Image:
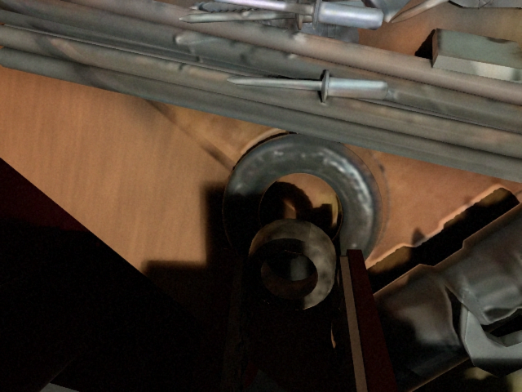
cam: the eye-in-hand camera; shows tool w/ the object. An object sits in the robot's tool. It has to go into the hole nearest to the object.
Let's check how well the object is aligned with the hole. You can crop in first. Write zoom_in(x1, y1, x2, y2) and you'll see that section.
zoom_in(170, 120, 440, 390)
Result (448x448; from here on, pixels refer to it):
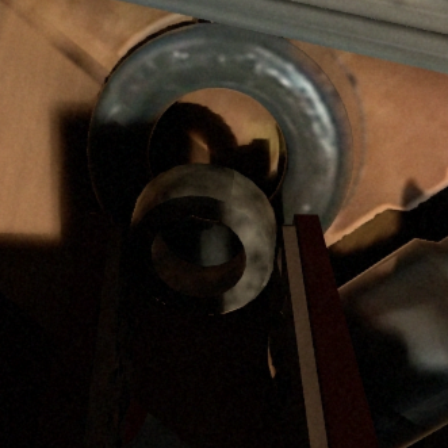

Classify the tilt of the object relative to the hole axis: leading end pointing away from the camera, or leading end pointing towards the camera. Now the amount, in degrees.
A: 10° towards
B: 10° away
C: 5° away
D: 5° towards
A

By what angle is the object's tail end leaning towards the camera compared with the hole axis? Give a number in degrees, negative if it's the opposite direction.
-10

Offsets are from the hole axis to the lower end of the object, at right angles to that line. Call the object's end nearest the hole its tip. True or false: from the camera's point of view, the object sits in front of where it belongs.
False

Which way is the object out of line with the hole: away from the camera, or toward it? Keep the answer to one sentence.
It is out of line away from the camera.
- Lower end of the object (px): (203, 228)
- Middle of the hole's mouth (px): (214, 162)
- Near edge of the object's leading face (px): (218, 164)
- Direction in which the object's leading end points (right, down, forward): [0.17, -0.36, 0.92]
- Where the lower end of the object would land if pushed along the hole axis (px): (211, 191)
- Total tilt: 10°
